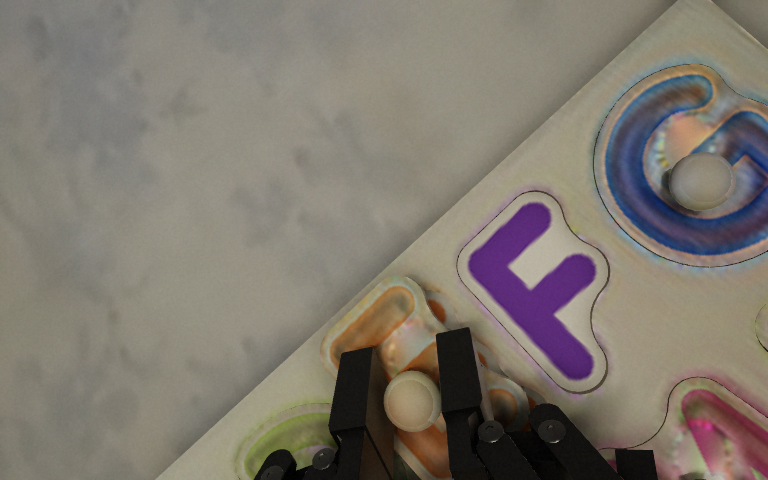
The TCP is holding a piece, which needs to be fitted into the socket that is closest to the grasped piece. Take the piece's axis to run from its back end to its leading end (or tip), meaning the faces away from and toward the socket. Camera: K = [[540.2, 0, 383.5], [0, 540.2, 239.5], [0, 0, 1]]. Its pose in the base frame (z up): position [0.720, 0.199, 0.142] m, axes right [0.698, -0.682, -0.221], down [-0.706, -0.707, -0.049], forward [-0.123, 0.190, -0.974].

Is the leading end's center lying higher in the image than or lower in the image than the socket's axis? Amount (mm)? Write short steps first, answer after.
Leading end at (421, 377), socket at (447, 387)
Gap along the axis ≈ 8.4 mm
Pushed straight in, it lands at (426, 370)
Its miss has a component of 16.3 px up in the image
Scale that way ≈ 4.06 px/mm
Offset = 16.3 / 4.06 = 4.0 mm
Final answer: Higher, 4.0 mm
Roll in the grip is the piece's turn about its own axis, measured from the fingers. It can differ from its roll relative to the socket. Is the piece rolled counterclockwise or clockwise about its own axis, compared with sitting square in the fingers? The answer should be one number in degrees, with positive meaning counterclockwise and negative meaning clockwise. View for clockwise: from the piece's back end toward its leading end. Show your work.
Across its leading end, its midline runs from (356, 306) to (492, 453)
Square in the fingers, that would run from (400, 281) to (443, 478)
So it's rolled about 32° counterclockwise
Final answer: 32
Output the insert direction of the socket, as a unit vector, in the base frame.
[0.00, 0.00, -1.00]
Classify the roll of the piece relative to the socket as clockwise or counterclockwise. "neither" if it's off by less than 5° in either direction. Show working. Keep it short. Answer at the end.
Across its leading end, its midline runs from (356, 306) to (492, 453)
Matched to the socket, that would run from (357, 305) to (491, 454)
So it's rolled about 1° counterclockwise
Final answer: neither
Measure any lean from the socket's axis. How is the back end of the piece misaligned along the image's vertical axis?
Tilted up
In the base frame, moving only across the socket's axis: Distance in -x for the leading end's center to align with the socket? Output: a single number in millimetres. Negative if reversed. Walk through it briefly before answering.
Move right ≈ 5.3 mm, along [0.72, -0.70, 0.00]
Move down in the image ≈ 4.0 mm, along [-0.70, -0.72, 0.00]
x: 5.3 × 0.72 + 4.0 × -0.7 = 1.0 mm
Final answer: -1.0
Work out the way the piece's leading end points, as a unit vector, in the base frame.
[-0.04, -0.04, -1.00]
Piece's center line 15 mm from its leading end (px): (410, 387)
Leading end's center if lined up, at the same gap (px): (443, 395)
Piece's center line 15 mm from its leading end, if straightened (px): (410, 391)
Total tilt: 3°
